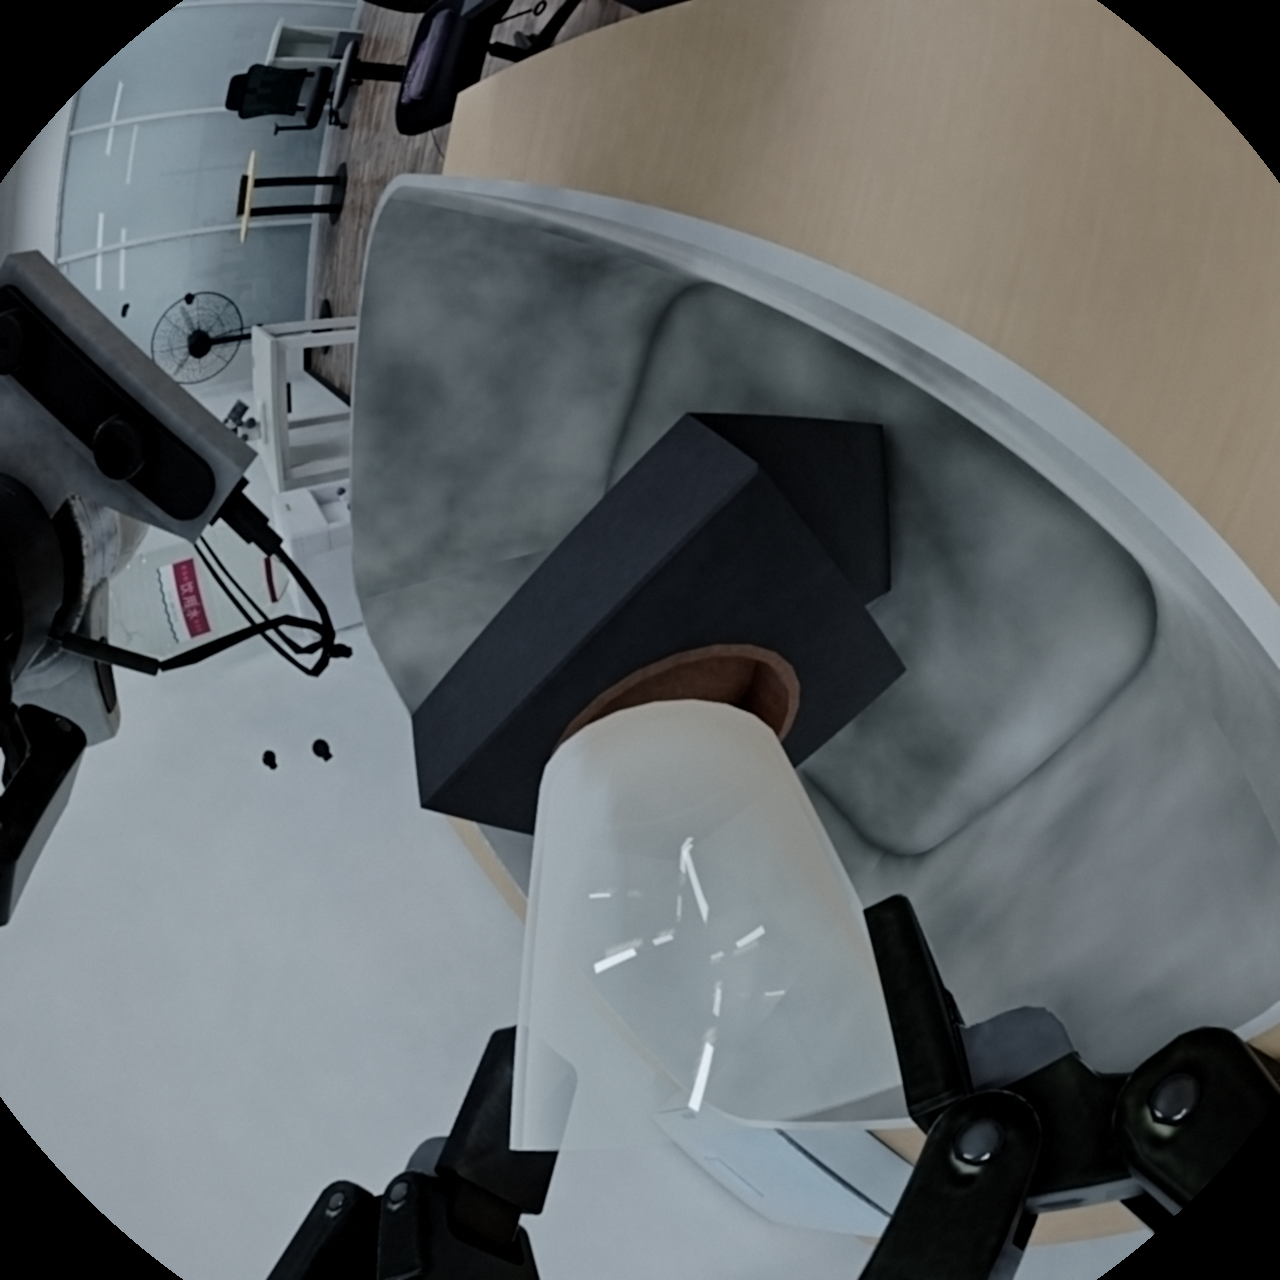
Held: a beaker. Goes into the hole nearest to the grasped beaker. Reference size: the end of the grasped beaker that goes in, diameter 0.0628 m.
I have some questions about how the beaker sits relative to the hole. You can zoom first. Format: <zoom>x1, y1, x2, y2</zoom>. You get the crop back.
<zoom>210, 480, 960, 1230</zoom>
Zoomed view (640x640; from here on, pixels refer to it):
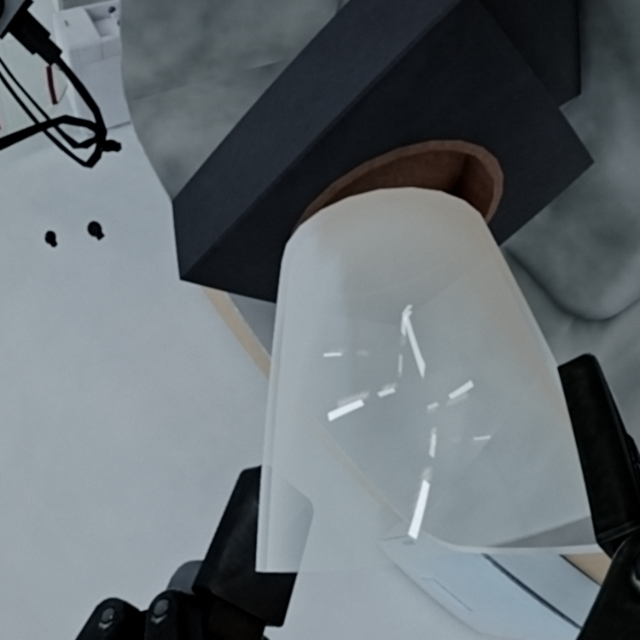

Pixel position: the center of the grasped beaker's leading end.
(388, 263)

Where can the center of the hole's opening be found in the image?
(401, 231)

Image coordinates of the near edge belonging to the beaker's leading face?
(354, 194)

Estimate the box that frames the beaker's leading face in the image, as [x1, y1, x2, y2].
[281, 187, 489, 317]

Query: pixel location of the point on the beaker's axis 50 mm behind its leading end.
(419, 431)

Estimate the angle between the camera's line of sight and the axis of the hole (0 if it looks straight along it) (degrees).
58°

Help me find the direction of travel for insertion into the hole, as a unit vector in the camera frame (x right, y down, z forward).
[-0.35, -0.62, 0.70]

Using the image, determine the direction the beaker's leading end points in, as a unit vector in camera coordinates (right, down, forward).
[-0.12, -0.60, 0.79]

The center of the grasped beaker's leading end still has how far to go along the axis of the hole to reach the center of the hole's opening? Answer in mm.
9 mm

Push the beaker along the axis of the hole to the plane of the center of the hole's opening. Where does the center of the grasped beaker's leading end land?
(376, 239)

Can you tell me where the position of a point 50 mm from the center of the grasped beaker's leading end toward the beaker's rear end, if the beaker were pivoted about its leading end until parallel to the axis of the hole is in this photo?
(466, 421)

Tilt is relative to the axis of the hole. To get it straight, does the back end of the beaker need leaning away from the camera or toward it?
Away from the camera

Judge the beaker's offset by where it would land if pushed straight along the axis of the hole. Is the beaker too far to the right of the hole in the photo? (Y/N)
N

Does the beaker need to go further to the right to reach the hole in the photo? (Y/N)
Y

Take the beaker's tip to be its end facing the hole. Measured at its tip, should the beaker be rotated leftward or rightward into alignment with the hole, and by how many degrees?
Leftward, 12°
